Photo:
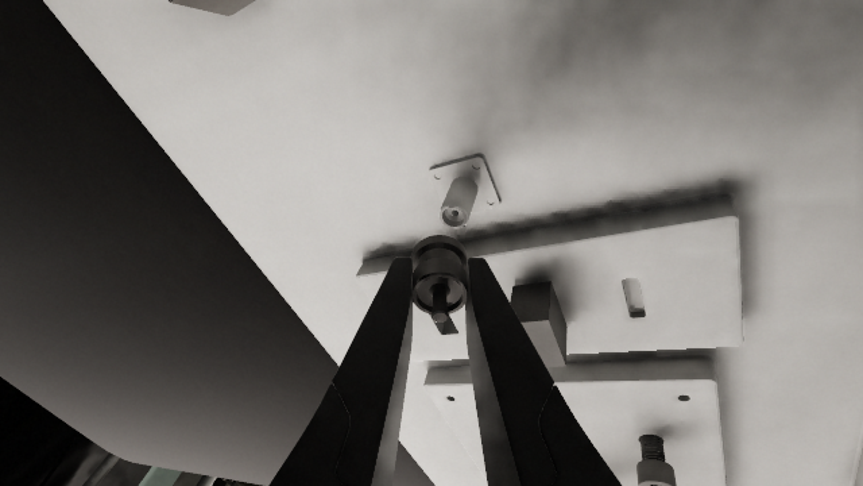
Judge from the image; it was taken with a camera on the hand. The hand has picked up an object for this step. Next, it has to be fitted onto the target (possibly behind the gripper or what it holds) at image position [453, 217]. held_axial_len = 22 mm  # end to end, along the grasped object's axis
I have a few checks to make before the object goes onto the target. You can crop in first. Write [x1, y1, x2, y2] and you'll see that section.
[330, 180, 520, 370]
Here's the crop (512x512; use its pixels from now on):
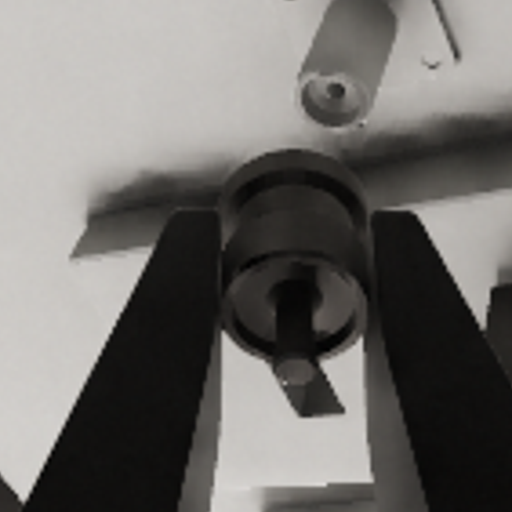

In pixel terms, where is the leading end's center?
(292, 208)

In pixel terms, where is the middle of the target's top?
(330, 102)

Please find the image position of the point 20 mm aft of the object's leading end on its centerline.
(295, 353)

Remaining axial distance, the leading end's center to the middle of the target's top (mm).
10.6 mm

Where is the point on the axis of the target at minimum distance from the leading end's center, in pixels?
(306, 166)

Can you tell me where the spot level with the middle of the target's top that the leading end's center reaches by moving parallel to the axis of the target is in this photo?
(317, 143)

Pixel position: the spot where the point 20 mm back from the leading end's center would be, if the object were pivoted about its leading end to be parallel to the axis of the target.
(235, 361)

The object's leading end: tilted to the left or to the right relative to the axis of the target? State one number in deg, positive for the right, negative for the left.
-13

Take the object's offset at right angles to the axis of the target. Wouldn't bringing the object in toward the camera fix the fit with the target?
Yes

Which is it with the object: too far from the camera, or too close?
Too far from the camera, 5.7 mm.

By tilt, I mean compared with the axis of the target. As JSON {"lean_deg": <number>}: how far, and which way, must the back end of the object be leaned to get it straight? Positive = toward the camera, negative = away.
{"lean_deg": -9}

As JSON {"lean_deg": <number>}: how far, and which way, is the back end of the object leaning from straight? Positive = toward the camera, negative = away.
{"lean_deg": 9}
